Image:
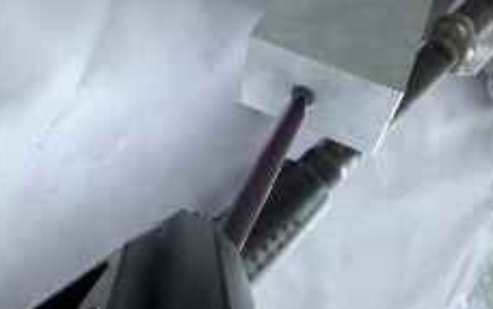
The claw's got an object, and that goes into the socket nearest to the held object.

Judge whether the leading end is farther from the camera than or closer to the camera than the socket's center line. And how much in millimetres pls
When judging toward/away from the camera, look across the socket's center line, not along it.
Farther, 0.2 mm
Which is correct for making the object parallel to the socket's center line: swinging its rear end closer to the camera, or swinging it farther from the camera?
Closer
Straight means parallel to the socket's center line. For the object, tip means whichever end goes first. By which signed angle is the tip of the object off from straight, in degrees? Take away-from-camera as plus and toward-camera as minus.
-3.4°
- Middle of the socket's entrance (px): [302, 95]
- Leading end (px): [300, 98]
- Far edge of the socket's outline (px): [298, 103]
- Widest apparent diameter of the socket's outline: 27 px
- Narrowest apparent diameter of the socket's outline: 19 px
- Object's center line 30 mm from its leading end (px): [250, 196]
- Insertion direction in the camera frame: [0.38, -0.65, 0.66]
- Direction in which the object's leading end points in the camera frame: [0.39, -0.68, 0.62]
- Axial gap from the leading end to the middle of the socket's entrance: 1.1 mm
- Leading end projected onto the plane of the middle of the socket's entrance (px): [302, 95]
